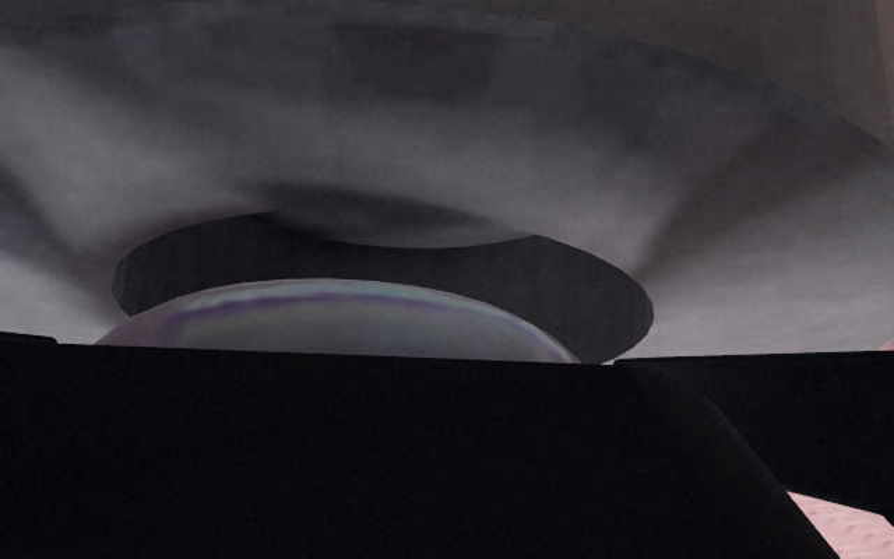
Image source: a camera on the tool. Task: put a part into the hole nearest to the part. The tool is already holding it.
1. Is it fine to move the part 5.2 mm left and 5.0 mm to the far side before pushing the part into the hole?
No. That move goes the wrong way. Move the part 5.2 mm right and 5.0 mm to the far side. Then guide it straight in.
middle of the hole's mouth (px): [385, 320]
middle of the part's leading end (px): [342, 353]
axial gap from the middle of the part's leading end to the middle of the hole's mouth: 6.4 mm
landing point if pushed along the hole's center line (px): [346, 305]
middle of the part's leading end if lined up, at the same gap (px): [382, 367]
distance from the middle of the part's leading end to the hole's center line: 7.2 mm
